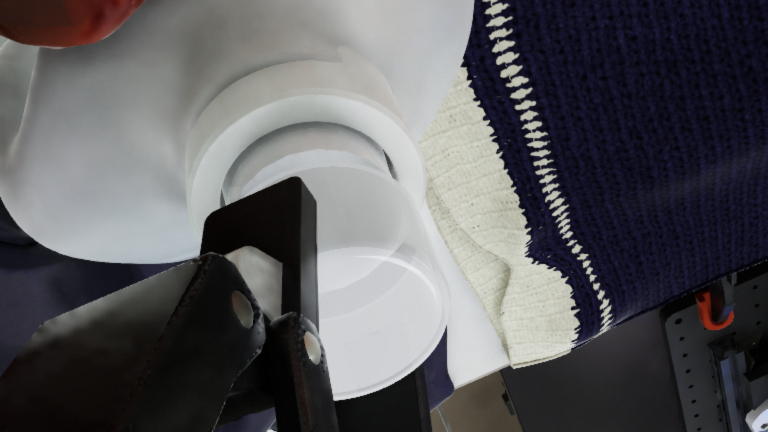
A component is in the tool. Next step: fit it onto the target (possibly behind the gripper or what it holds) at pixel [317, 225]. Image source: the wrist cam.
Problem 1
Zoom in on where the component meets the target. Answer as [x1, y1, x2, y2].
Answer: [120, 92, 460, 432]
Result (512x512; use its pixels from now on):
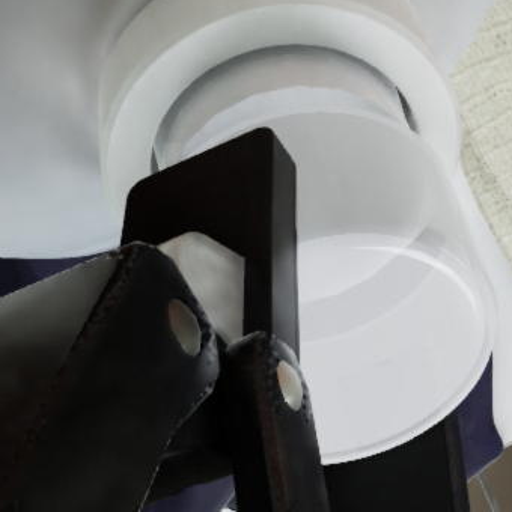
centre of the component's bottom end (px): (305, 234)
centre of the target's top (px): (297, 201)
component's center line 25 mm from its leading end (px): (337, 353)
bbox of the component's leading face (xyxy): [146, 103, 456, 347]
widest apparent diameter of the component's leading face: 314 px
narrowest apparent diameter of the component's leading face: 238 px
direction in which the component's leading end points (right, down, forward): [-0.22, -0.59, 0.77]
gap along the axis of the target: 8.3 mm
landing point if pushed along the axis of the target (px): (297, 203)
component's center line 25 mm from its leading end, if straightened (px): (334, 346)
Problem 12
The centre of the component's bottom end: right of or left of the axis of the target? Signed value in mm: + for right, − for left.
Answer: -0.1
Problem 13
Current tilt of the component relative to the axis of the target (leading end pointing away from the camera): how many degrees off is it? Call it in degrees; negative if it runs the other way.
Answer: -3
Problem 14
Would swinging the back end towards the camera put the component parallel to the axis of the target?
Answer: yes
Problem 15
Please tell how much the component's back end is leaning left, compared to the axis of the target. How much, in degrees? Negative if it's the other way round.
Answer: 0
